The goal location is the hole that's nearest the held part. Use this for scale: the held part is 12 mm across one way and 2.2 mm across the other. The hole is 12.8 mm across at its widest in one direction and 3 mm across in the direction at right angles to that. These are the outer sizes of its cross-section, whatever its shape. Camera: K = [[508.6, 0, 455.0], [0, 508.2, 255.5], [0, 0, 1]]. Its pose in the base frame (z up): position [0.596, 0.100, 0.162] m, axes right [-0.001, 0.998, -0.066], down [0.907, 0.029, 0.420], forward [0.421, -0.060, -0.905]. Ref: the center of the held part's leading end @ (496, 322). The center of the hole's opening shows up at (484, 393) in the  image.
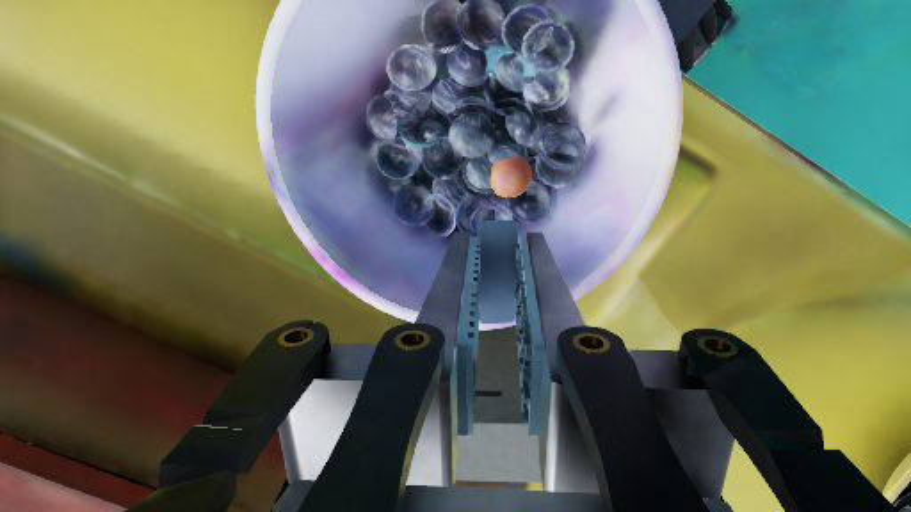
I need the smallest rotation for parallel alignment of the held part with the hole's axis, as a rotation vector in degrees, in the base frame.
[0, 0, -1]
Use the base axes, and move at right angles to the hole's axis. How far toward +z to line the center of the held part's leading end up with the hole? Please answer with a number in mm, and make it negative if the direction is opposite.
-7.0
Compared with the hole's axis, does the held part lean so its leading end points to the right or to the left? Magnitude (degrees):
Right, 1°
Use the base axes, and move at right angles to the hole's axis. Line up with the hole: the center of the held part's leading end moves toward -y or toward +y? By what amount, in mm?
-y, 3.2 mm
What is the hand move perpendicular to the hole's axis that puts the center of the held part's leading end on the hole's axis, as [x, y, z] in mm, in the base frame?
[0.0, -3.2, -7.0]
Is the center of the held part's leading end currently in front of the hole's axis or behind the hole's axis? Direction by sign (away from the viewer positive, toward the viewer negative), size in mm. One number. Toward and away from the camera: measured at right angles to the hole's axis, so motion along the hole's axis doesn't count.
-7.0
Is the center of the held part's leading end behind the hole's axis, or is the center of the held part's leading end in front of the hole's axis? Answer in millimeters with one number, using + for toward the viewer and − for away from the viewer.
+7.0
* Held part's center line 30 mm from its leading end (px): (498, 235)
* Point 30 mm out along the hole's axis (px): (486, 322)
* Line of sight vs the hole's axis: 50°
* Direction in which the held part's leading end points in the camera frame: [0.02, 0.91, 0.42]
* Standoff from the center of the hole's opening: 34.5 mm
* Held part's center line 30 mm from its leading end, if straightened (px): (500, 235)
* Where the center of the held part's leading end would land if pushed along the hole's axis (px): (493, 407)
